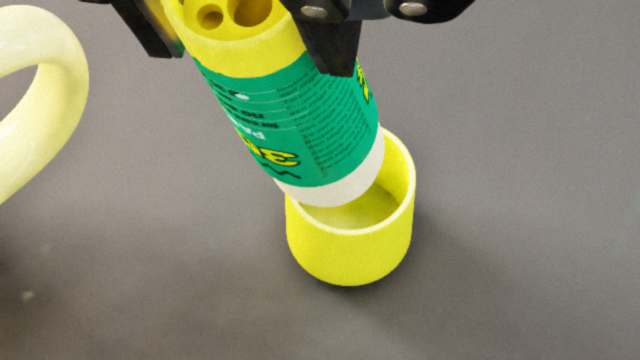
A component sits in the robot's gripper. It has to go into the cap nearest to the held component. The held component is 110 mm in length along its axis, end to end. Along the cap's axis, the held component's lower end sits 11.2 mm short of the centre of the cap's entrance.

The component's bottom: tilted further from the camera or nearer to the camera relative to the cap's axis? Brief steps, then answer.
Bottom at (329, 156)
50 mm back along its center line: (290, 82)
If it were straight, that would be at (329, 43)
The difference has a component of 36.2 px nearer to the camera
At about 4.09 px/mm, that's 36.2 / 4.09 = 8.9 mm
Its top leans asin(8.9 / 50) = 10° that way, so its bottom points further from the camera
So: Further

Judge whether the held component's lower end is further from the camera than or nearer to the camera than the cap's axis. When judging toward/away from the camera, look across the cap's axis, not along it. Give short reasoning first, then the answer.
Bottom at (329, 156), cap at (349, 176)
Gap along the axis ≈ 11.2 mm
Pushed straight in, it lands at (329, 179)
Its miss has a component of 2.9 px nearer to the camera
Scale that way ≈ 3.8 px/mm
Offset = 2.9 / 3.8 = 0.8 mm
So: Nearer

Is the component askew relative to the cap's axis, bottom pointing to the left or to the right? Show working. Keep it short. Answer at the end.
Bottom at (329, 156)
50 mm back along its center line: (290, 82)
If it were straight, that would be at (329, 43)
The difference has a component of 38.8 px to the left
At about 4.75 px/mm, that's 38.8 / 4.75 = 8.2 mm
Its top leans asin(8.2 / 50) = 9° that way, so its bottom points to the right
So: Right

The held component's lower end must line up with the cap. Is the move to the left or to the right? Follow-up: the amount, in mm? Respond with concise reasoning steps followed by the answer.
Bottom at (329, 156), cap at (349, 176)
Gap along the axis ≈ 11.2 mm
Pushed straight in, it lands at (329, 179)
Its miss has a component of 20.8 px to the left
Scale that way ≈ 4.3 px/mm
Offset = 20.8 / 4.3 = 4.8 mm
So: 4.8 mm right

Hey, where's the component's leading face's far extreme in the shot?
(328, 105)

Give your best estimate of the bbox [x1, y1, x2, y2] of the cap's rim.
[290, 125, 409, 229]

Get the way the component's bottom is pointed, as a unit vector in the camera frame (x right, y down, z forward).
[0.17, 0.30, 0.94]

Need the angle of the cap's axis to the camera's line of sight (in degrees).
28
